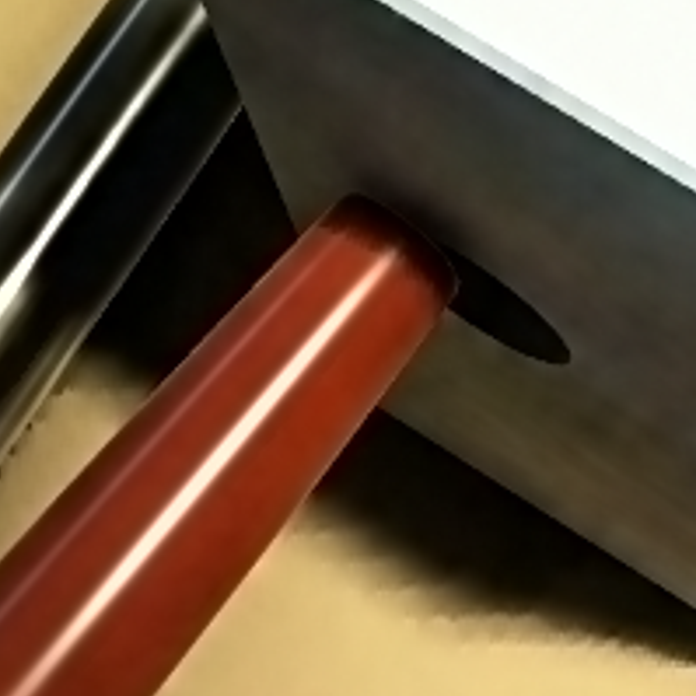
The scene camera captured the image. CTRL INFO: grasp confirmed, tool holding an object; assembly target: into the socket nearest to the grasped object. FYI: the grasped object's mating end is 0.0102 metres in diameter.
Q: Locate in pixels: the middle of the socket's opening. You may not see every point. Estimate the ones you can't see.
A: (471, 294)
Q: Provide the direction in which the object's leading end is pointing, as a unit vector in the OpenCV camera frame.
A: [0.60, -0.76, 0.27]
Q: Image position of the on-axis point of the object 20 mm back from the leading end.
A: (153, 539)
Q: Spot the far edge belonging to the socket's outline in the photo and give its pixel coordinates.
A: (455, 313)
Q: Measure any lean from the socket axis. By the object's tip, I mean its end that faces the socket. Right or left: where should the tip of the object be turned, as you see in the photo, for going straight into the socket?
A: left
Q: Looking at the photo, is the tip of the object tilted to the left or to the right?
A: To the right.
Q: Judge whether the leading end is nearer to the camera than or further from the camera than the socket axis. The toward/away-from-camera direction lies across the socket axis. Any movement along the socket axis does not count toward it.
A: Nearer
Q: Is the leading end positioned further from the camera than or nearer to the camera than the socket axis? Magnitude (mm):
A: Nearer, 6.1 mm
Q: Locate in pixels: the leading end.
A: (407, 235)
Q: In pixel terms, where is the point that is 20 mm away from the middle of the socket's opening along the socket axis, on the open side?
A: (253, 601)
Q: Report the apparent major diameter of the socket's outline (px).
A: 238 px
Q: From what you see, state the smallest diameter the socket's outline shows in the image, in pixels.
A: 53 px
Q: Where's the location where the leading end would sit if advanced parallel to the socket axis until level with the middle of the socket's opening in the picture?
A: (415, 223)
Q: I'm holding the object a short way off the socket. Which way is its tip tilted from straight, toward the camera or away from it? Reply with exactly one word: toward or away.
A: toward
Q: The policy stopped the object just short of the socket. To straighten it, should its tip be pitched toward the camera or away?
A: Its tip should be pitched away from the camera.
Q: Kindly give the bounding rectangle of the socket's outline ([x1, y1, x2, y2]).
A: [372, 221, 571, 365]
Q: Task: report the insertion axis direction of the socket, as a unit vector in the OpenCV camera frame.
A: [0.54, -0.79, 0.30]
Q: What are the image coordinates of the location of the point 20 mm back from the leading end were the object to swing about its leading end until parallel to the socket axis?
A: (175, 554)
